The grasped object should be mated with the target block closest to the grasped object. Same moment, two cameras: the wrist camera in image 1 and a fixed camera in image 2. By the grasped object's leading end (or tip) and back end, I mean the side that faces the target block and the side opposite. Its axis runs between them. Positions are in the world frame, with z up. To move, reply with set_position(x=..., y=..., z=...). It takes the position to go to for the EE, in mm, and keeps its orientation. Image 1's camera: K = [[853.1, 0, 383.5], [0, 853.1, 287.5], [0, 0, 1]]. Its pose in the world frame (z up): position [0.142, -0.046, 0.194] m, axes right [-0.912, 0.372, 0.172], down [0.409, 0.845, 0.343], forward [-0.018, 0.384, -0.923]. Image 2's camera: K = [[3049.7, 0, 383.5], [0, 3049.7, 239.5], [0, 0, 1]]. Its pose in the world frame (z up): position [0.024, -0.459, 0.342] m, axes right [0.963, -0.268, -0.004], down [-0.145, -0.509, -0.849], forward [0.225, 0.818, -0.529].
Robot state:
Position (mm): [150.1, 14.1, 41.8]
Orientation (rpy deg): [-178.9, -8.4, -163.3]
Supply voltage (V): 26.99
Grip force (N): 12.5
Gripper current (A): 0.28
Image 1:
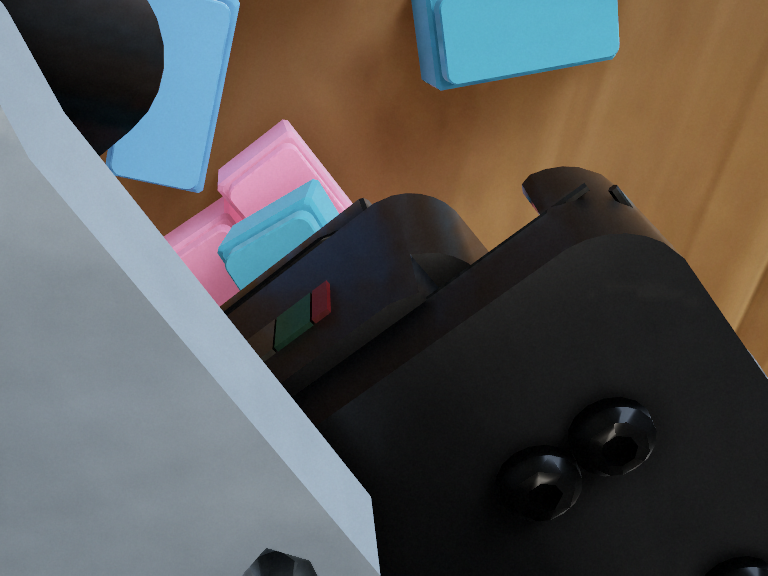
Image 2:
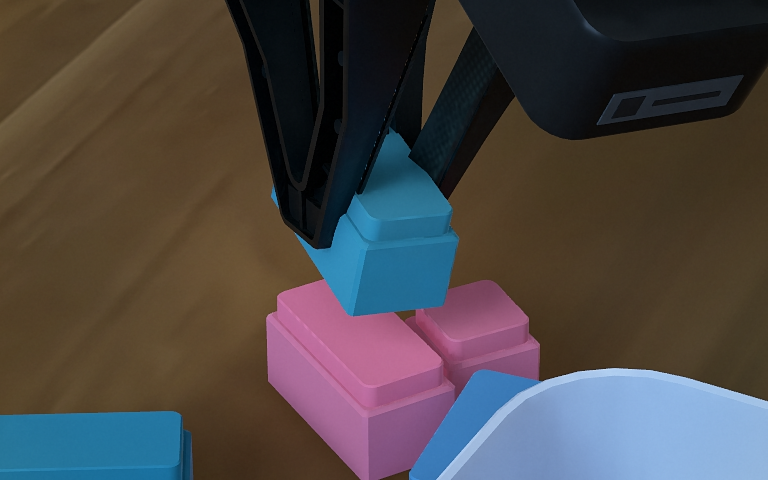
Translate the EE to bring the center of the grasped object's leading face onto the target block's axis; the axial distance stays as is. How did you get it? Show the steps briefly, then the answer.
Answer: Now at [150.1, 14.1, 41.8]
Move by [-1.3, -6.4, 0.0]
x: 150.1 - 1.3 = 148.8
y: 14.1 - 6.4 = 7.7
z: 41.8 + 0.0 = 41.8
Answer: set_position(x=148.8, y=7.7, z=41.8)
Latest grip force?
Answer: 12.5 N
